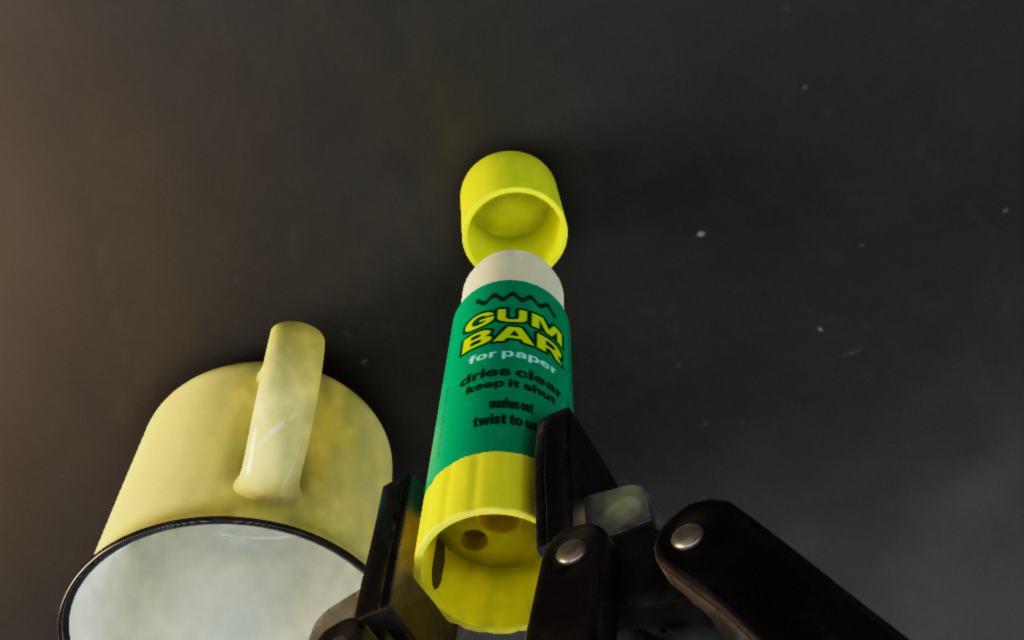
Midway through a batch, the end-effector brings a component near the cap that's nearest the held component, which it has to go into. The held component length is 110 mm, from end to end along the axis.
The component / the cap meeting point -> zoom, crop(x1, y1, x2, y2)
crop(250, 60, 720, 530)
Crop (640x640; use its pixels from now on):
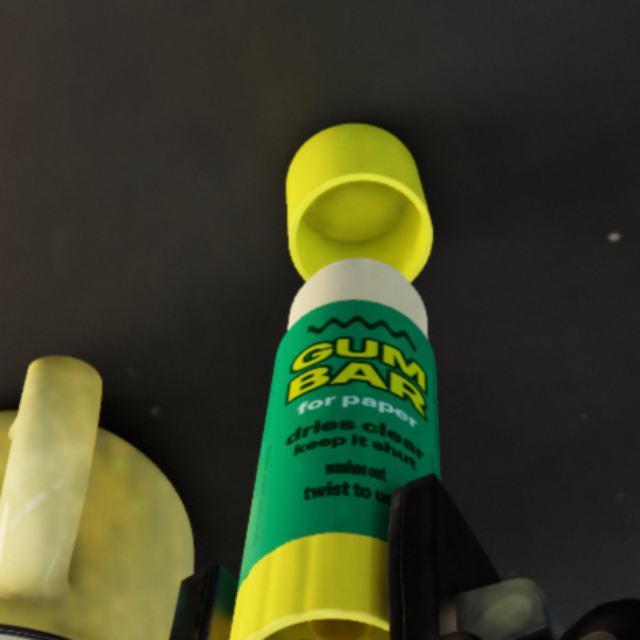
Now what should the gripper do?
Swing the component's rear end 5.1° to the right and 3.9° further from the camera, pivoting on its leading end. Shift the component 2.5 mm to the right and 3.5 mm nearer to the camera. Then push it straight in.
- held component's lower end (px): (358, 313)
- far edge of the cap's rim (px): (368, 296)
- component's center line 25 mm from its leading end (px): (355, 375)
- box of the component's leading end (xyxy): [296, 256, 421, 367]
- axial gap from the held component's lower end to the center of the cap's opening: 24.2 mm
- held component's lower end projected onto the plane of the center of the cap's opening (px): (351, 256)
